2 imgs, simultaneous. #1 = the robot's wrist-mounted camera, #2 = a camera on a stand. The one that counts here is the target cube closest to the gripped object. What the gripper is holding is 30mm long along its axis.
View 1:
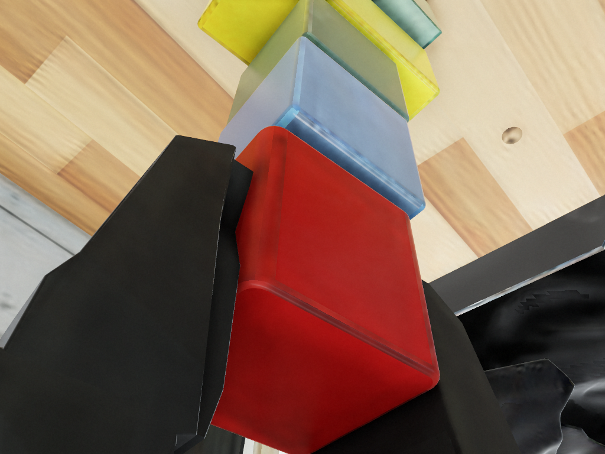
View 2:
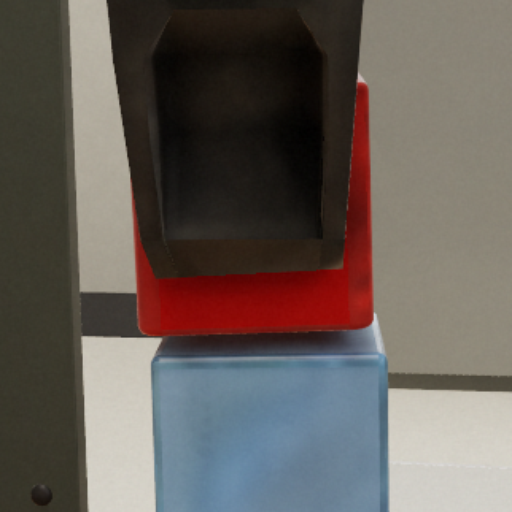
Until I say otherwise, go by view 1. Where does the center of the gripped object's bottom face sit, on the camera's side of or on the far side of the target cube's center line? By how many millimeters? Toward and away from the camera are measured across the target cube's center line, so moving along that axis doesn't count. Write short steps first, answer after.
View 1: leading end at [291, 225], target cube at [307, 214]
View 2: leading end at [258, 309], target cube at [271, 331]
Let g be the gap along the axis, d the offset away from view 1's camera, and s the offset to the right in view 1
s ≈ -2.5 mm
In view 1 it looks 1.9 mm out along the axis: 0.63 g + 0.78 d + 0.02 s = 1.9
In view 2 it looks 3.0 mm out along the axis: 0.98 g - 0.11 d - 0.17 s = 3.0
Solving: g = 2.7 mm, d = 0.3 mm
Answer: Far side, 0.3 mm

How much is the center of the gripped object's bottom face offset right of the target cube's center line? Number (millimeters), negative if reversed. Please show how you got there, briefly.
Leading end at [291, 225], target cube at [307, 214]
Gap along the axis ≈ 2.7 mm
Pushed straight on, it lands at [292, 215]
Its miss has a component of 15.0 px left
Scale that way ≈ 5.89 px/mm
Offset = 15.0 / 5.89 = 2.5 mm
Answer: -2.5

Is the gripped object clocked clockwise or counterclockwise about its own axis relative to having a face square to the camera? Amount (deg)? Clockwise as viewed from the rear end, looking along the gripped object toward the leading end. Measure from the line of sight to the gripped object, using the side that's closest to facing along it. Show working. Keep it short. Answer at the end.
Across its leading end, its midline runs from [215, 179] to [357, 265]
Square to the camera, that would run from [202, 219] to [379, 231]
So it's rolled about 35° clockwise
Answer: Clockwise, 35°

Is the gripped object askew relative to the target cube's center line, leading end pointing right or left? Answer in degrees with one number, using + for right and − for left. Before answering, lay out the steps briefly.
Leading end at [291, 225]
20 mm back along its center line: [284, 322]
If it were straight, that would be at [283, 319]
The difference has a component of 1.6 px right
At about 7.32 px/mm, that's 1.6 / 7.32 = 0.2 mm
Its rear end leans asin(0.2 / 20) = 1° that way, so its leading end points left
Answer: -1

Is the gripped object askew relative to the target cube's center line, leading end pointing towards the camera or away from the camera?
Towards
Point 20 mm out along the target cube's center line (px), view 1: [302, 304]
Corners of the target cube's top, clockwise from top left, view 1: [293, 103], [430, 208], [317, 296], [189, 220]
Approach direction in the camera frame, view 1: [0.04, -0.64, 0.76]
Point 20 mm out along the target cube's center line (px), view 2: [269, 178]
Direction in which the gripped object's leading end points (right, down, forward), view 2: [0.03, 0.98, 0.19]
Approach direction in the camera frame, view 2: [0.02, 0.99, 0.16]
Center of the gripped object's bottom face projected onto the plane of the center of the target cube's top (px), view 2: [258, 329]

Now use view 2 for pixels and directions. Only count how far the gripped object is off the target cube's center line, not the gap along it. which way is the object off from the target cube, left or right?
left
